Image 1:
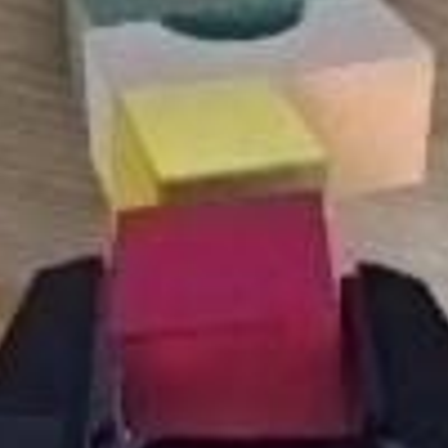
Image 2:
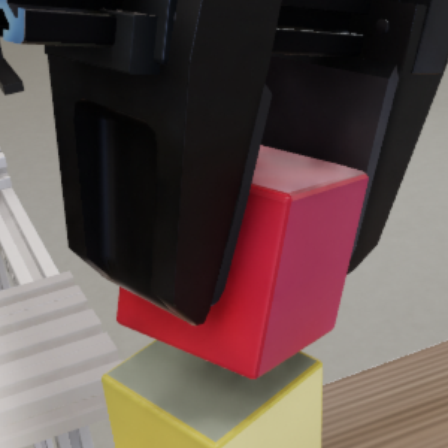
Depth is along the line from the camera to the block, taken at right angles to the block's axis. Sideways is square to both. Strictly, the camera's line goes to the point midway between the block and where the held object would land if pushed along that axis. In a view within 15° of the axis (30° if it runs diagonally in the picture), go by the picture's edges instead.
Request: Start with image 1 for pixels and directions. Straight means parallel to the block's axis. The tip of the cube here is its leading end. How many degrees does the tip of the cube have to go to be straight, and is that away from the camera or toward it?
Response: 8°, toward the camera
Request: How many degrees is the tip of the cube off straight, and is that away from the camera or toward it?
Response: 8°, away from the camera
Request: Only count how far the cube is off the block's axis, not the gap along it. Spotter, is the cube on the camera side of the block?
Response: Yes
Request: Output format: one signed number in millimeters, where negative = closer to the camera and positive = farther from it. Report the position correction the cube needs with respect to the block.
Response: 3
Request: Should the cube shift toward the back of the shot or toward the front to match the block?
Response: Toward the back
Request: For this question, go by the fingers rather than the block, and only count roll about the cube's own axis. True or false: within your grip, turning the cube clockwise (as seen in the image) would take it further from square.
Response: False
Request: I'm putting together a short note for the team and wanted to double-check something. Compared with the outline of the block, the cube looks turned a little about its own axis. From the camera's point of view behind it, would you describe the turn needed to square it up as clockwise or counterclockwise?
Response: Clockwise
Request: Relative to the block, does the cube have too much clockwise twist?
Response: No.
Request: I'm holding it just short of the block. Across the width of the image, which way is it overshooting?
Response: To the left.
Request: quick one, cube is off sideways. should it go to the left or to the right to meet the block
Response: to the right
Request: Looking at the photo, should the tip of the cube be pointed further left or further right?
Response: It should be pointed further left.
